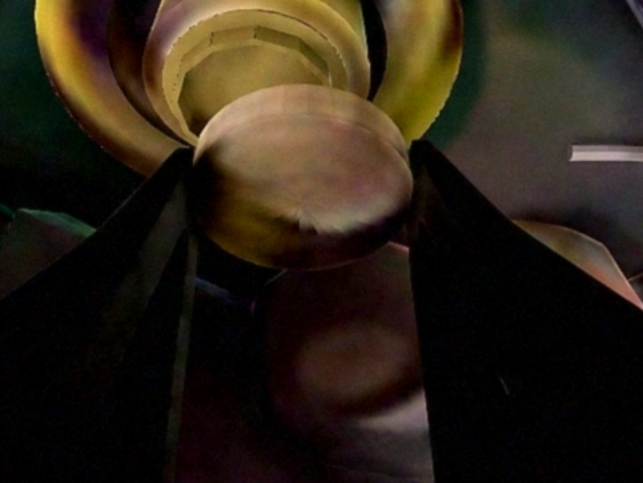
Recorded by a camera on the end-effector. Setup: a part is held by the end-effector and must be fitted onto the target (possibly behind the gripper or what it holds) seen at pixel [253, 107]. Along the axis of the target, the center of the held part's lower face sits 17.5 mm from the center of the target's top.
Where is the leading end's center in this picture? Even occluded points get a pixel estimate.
(301, 170)

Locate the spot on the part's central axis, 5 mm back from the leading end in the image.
(301, 189)

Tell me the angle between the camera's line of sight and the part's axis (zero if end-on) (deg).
43 degrees

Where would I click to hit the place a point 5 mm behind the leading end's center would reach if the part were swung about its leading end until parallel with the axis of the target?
(301, 190)

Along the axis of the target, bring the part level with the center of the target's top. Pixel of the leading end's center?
(301, 109)

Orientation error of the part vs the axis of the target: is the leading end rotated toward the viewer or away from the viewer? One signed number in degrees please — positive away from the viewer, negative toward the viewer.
3

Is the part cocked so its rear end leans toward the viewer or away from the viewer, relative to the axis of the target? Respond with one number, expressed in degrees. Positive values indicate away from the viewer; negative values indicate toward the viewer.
-3

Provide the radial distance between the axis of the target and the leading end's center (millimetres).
10.0 mm

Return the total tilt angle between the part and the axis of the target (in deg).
3 degrees
